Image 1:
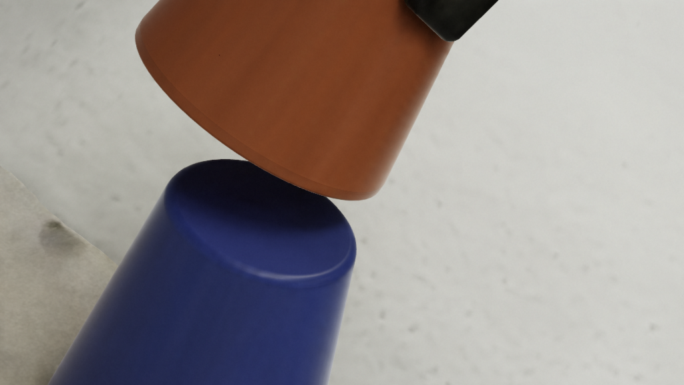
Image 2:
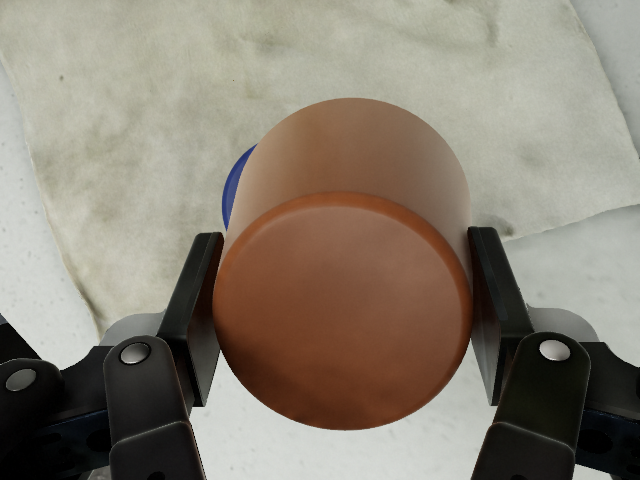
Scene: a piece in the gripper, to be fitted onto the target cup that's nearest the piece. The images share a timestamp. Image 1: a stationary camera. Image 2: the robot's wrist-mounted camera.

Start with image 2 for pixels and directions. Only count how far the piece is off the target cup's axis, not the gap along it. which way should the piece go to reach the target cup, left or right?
left

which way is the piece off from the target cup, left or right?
right

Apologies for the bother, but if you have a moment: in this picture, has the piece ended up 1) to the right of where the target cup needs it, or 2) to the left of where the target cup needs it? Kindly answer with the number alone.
1

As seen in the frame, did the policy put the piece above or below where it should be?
Below

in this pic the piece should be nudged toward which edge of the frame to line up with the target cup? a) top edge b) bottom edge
a

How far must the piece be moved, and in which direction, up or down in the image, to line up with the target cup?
5 mm up

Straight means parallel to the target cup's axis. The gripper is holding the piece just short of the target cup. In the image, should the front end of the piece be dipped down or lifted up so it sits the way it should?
down
